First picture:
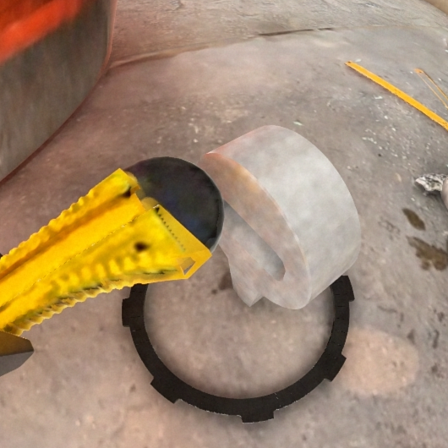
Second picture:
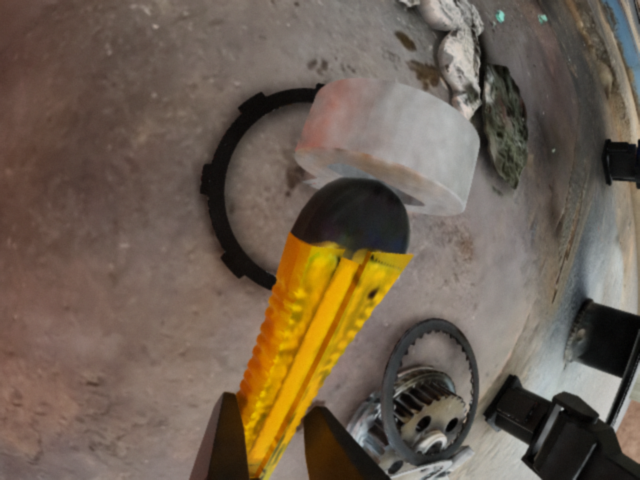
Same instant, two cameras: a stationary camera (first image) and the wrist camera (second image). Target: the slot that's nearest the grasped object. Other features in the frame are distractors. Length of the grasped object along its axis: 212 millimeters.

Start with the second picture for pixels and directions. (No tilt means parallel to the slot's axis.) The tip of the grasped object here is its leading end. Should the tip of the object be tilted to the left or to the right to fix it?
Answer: The tip should be tilted to the left.
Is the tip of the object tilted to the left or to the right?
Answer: The tip is tilted to the right.
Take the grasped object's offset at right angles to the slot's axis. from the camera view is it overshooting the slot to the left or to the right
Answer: to the right
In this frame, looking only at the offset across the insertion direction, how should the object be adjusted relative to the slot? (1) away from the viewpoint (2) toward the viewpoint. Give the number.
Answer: 1
